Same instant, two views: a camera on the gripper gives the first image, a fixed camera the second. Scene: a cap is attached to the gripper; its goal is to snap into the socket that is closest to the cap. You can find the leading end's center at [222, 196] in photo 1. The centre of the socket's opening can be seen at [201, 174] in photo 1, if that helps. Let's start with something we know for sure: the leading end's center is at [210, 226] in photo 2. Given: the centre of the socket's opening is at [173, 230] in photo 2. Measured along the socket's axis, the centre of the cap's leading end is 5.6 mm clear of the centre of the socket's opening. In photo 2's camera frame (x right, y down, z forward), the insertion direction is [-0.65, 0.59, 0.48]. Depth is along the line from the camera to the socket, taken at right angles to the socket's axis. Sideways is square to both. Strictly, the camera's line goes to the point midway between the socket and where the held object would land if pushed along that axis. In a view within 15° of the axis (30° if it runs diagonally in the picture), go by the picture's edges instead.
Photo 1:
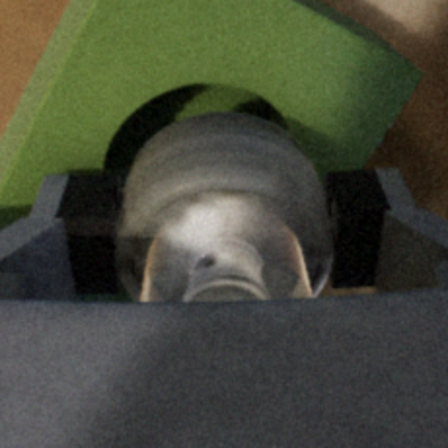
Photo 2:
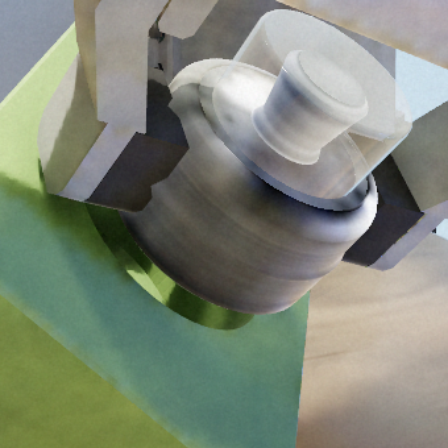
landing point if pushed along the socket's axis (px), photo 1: [216, 182]
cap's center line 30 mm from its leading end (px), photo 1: [225, 290]
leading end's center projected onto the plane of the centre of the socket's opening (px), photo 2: [188, 245]

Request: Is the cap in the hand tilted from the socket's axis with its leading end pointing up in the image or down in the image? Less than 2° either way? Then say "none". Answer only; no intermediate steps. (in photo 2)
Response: down
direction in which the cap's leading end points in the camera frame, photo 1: [-0.06, -0.35, 0.93]

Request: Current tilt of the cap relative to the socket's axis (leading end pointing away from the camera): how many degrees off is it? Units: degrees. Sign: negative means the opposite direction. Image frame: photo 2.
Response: 8

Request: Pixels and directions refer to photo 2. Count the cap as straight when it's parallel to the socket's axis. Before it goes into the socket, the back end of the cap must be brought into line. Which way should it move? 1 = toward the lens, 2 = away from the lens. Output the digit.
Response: 2
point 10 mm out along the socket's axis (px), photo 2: [211, 195]
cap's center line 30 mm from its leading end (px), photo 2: [310, 101]
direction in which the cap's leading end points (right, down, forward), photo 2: [-0.49, 0.64, 0.59]

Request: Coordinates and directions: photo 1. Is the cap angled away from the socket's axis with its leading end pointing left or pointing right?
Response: right

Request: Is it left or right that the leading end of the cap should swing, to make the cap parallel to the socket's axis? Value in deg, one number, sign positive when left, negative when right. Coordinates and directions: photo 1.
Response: 11
